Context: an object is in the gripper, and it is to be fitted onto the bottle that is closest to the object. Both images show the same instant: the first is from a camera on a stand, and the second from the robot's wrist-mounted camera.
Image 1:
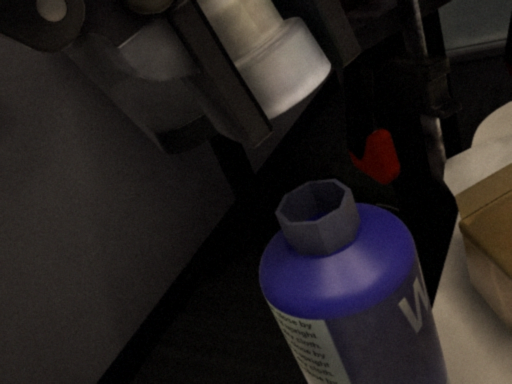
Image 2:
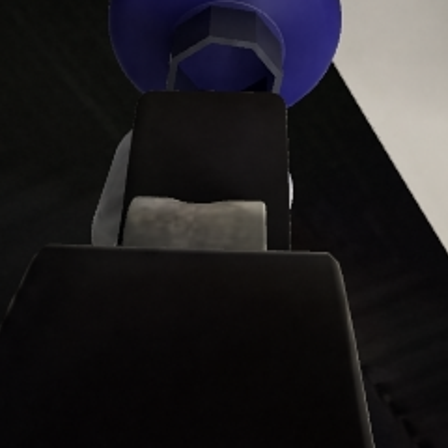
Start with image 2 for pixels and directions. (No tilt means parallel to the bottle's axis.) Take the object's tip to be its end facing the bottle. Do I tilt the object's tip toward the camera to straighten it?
No.

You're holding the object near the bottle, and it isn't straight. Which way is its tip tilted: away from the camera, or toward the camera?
toward

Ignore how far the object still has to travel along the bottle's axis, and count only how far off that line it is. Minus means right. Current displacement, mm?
2.9 mm

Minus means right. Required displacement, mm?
-2.9 mm

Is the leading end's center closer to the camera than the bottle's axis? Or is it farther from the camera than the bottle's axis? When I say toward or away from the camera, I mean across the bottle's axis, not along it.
Closer

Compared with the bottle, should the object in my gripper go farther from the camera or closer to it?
It should go farther from the camera.

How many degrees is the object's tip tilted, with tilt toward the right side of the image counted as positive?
10°

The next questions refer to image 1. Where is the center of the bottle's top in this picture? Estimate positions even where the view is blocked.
(312, 201)

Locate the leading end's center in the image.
(285, 94)

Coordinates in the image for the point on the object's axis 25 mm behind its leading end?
(232, 14)

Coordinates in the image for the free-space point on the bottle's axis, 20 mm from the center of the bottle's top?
(291, 144)

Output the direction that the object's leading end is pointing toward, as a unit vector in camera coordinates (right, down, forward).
[0.56, 0.74, 0.38]

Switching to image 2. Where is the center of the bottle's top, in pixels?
(223, 86)

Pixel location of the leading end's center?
(203, 177)

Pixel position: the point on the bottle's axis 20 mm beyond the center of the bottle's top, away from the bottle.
(221, 151)

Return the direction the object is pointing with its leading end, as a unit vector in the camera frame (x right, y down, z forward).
[0.18, -0.61, 0.77]

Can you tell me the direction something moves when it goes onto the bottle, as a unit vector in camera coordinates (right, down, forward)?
[0.00, -0.48, 0.87]

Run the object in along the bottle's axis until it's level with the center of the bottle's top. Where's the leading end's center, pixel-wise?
(209, 65)

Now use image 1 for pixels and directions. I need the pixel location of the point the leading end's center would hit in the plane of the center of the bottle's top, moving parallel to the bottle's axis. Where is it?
(319, 189)

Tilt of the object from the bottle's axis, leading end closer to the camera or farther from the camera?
Closer
